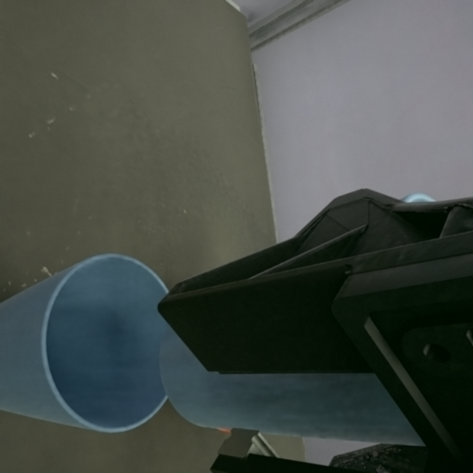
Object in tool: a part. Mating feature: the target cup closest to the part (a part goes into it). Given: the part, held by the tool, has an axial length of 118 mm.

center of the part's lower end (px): [206, 363]
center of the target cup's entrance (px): [122, 338]
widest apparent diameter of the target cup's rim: 169 px
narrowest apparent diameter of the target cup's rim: 132 px
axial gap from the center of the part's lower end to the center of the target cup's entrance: 38.5 mm
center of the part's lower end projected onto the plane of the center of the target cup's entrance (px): [149, 368]
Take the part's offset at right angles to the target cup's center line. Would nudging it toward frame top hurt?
No
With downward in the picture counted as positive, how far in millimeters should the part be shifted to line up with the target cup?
-16.3 mm
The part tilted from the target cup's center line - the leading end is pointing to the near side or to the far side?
far side
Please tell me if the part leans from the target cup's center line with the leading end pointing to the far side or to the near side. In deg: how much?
far side, 6°
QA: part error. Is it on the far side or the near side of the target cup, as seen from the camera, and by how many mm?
Far side, 16.4 mm
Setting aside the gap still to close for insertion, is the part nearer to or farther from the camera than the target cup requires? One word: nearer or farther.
farther
